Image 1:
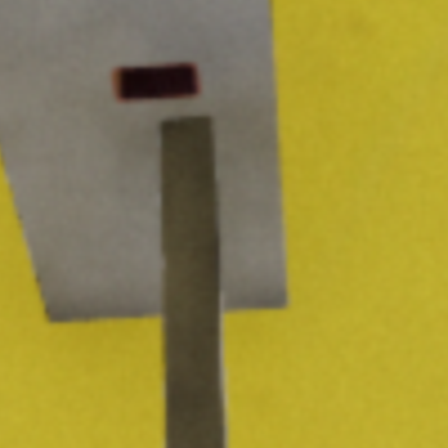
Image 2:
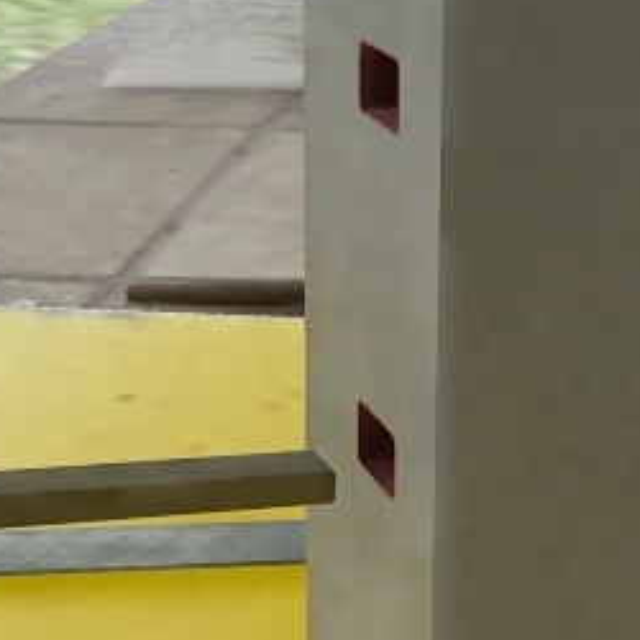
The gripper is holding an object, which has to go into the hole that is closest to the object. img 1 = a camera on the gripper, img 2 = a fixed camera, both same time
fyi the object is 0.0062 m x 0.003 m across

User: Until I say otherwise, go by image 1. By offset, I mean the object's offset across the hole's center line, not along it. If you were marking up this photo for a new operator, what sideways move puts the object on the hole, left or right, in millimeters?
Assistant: Left, 3.4 mm
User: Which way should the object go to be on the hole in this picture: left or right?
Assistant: left
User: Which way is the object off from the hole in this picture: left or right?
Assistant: right
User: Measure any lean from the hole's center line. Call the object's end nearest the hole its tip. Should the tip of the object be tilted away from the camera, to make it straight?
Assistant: No
